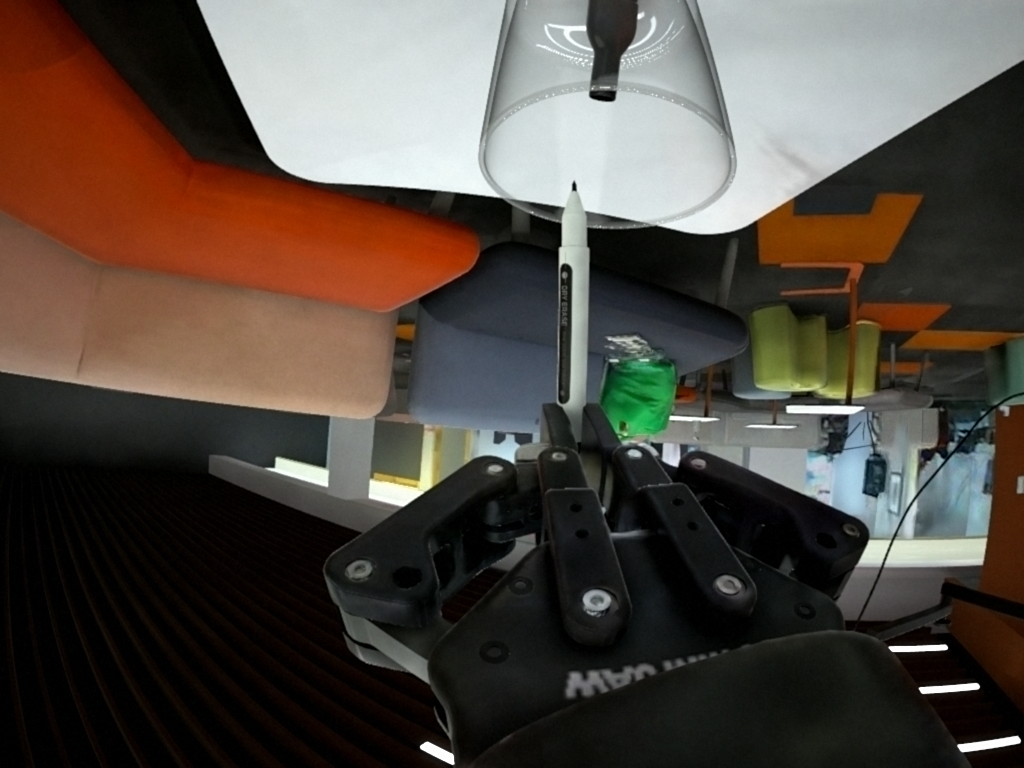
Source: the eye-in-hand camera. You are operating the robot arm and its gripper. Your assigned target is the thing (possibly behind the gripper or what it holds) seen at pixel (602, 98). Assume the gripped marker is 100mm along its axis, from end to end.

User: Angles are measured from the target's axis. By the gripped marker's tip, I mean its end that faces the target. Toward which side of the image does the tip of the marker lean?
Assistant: Left
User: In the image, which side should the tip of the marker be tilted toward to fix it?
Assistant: Right
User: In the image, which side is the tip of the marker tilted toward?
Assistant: Left
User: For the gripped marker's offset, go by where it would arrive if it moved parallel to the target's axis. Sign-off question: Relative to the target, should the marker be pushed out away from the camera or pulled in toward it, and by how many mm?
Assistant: Out away from the camera, 6.1 mm
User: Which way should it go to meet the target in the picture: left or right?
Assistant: Right
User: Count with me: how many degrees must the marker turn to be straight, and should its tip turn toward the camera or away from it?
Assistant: 13 degrees, toward the camera.
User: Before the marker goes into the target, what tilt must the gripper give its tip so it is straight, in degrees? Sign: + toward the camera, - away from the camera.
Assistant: +13°
